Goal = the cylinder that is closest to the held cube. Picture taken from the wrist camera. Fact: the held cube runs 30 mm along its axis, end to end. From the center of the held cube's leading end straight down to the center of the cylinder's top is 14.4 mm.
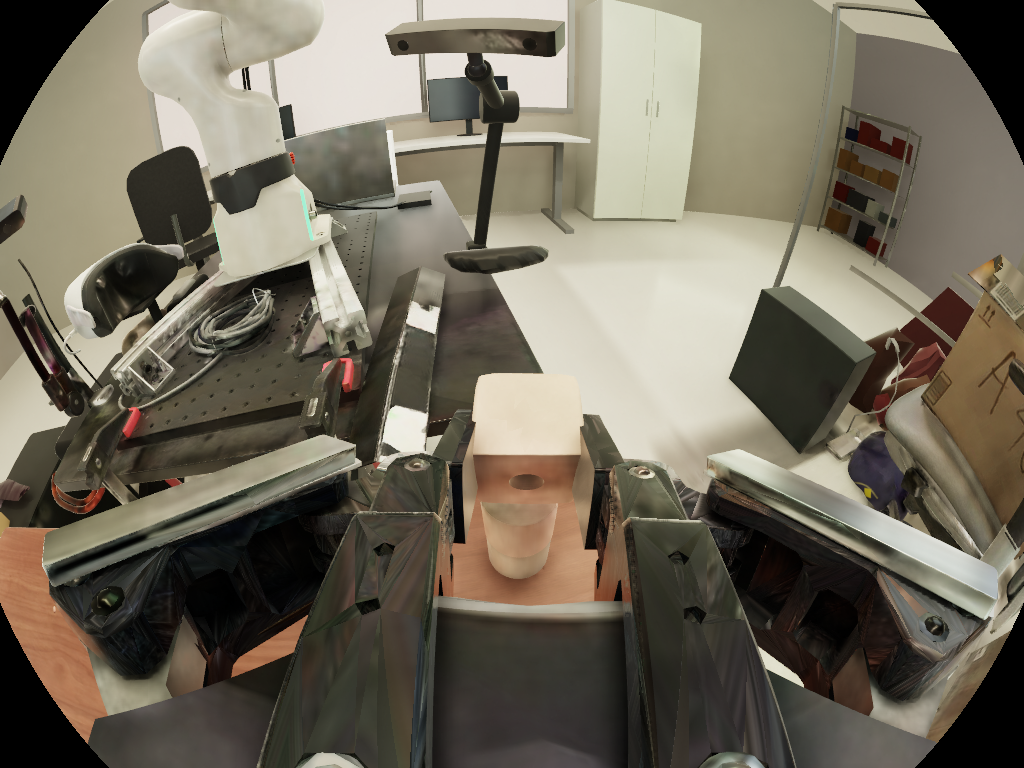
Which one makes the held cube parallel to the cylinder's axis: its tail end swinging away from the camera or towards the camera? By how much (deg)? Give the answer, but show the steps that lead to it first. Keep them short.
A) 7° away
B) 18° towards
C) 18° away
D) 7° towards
Leading end at (525, 466)
20 mm back along its center line: (527, 431)
If it were straight, that would be at (526, 424)
The difference has a component of 6.6 px towards the camera
At about 2.54 px/mm, that's 6.6 / 2.54 = 2.6 mm
Its tail end leans asin(2.6 / 20) = 7° that way, so its leading end points away from the camera
=> A
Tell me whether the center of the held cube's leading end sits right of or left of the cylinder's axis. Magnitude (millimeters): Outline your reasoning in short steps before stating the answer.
Leading end at (525, 466), cylinder at (519, 490)
Gap along the axis ≈ 14.4 mm
Pushed straight on, it lands at (525, 489)
Its miss has a component of 5.7 px right
Scale that way ≈ 2.79 px/mm
Offset = 5.7 / 2.79 = 2.0 mm
=> 2.0 mm right
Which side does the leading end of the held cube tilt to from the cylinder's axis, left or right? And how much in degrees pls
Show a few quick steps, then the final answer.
Leading end at (525, 466)
20 mm back along its center line: (527, 431)
If it were straight, that would be at (526, 424)
The difference has a component of 0.6 px right
At about 3.46 px/mm, that's 0.6 / 3.46 = 0.2 mm
Its tail end leans asin(0.2 / 20) = 1° that way, so its leading end points left
=> 1° left
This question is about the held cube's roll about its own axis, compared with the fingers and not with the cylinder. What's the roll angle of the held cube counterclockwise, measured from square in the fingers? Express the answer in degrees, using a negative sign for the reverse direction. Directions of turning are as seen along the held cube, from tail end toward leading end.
1
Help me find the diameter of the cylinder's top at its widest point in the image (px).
81
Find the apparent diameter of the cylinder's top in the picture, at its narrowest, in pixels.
67
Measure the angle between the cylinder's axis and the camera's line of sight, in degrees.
33
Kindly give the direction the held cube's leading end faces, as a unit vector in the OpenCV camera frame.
[0.01, 0.67, 0.75]
